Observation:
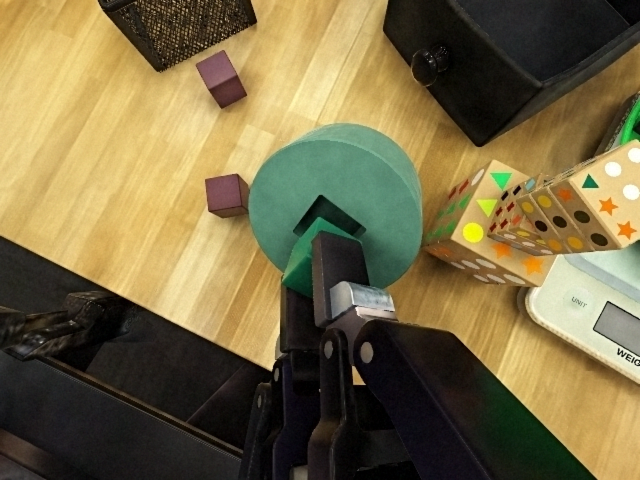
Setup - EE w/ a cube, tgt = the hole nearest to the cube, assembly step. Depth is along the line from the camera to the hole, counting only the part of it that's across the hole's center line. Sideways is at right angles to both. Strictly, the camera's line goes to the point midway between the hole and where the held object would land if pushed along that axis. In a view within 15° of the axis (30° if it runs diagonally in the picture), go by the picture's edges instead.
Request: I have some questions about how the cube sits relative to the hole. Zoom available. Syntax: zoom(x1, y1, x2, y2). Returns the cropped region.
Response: zoom(250, 150, 410, 310)
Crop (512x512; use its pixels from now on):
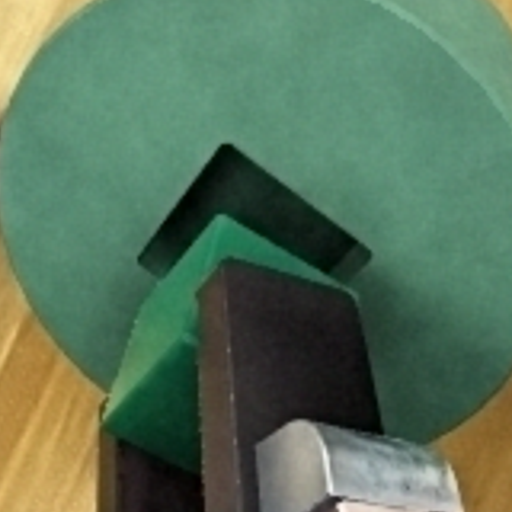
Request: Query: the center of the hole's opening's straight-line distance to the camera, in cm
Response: 13.9 cm
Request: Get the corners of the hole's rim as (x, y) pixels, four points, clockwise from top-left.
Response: (224, 138), (376, 254), (269, 361), (134, 261)
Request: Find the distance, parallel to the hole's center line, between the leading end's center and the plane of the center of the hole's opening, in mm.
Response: 7.4 mm
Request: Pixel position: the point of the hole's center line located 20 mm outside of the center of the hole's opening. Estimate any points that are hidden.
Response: (211, 327)
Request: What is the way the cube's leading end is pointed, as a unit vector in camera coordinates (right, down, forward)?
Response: [0.17, -0.68, 0.71]
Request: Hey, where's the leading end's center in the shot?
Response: (247, 299)
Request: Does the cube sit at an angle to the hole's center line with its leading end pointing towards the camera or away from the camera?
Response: towards
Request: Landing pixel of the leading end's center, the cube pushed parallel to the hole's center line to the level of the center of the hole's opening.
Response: (259, 274)
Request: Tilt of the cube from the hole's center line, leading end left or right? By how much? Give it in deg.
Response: left, 10°
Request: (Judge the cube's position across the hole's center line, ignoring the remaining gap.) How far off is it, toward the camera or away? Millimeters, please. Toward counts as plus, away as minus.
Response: -1.9 mm
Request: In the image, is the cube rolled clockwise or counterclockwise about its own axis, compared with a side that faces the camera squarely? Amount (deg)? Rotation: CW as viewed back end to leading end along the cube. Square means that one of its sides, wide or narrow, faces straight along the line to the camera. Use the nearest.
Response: clockwise, 24°
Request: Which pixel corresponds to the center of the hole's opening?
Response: (249, 257)
